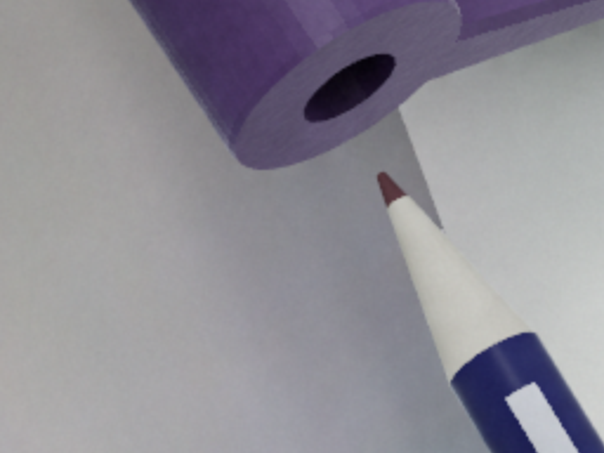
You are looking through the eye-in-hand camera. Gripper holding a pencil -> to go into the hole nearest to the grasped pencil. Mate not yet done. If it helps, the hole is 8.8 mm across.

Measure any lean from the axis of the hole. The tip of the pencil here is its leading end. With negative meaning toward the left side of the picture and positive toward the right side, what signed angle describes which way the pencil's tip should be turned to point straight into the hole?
-3°
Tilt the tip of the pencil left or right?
Left
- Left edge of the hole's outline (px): (304,118)
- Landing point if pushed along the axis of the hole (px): (318,81)
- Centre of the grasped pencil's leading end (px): (379,172)
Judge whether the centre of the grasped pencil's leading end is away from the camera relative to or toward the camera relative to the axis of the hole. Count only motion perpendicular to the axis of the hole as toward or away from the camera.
Toward
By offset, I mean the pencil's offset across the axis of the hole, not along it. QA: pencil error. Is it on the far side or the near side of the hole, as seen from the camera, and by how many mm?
Near side, 5.1 mm
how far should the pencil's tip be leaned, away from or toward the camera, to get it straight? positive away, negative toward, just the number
-4°
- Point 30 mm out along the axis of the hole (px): (555,392)
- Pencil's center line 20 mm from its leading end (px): (509,386)
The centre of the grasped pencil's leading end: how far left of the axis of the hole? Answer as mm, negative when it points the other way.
1.8
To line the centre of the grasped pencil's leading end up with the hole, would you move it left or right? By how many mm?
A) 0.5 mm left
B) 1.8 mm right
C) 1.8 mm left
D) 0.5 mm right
B
